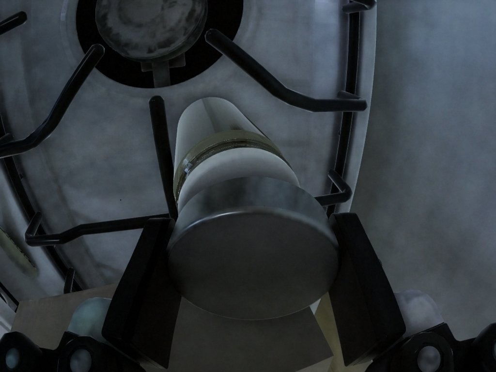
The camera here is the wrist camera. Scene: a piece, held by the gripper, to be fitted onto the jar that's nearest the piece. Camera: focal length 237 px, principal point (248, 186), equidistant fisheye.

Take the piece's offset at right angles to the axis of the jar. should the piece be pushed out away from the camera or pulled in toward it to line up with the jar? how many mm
pulled in toward the camera, 4.2 mm
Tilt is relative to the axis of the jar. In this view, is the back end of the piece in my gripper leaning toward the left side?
Yes
